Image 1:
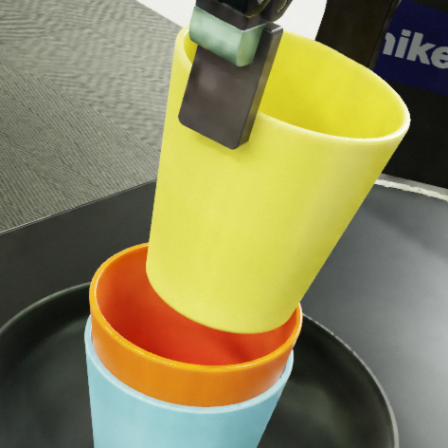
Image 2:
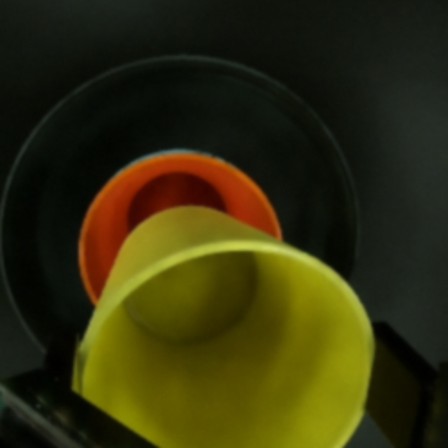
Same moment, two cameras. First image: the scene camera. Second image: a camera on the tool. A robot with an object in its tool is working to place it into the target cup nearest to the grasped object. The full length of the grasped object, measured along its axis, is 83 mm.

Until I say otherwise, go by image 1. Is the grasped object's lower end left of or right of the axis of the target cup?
Right
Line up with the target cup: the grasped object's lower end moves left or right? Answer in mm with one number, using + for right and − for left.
-6.7
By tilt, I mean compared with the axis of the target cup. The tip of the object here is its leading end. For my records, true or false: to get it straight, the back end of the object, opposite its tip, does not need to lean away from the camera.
True
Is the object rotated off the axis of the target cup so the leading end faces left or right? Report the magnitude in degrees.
8° left
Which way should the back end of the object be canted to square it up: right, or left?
It should be canted left.
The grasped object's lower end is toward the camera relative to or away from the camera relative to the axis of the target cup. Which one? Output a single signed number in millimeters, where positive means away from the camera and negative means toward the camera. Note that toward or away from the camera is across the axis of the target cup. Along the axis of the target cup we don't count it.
-0.8
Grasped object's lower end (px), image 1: [219, 287]
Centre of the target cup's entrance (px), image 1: [198, 299]
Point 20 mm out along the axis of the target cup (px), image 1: [206, 254]
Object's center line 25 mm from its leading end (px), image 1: [240, 230]
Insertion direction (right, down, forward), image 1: [-0.19, 0.76, 0.62]
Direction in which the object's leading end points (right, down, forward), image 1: [-0.33, 0.76, 0.57]
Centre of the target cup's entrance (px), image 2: [181, 256]
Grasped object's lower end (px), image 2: [187, 277]
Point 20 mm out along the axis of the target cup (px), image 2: [182, 268]
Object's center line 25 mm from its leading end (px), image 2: [197, 302]
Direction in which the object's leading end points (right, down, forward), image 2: [-0.05, -0.30, 0.95]
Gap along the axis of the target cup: 7.5 mm
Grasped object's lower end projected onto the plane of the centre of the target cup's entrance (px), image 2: [187, 272]
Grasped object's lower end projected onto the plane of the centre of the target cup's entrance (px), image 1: [216, 304]
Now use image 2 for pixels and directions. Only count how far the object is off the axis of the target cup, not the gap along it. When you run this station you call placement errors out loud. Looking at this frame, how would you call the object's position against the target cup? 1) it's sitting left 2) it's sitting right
2
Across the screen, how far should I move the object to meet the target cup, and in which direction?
2.4 mm to the left
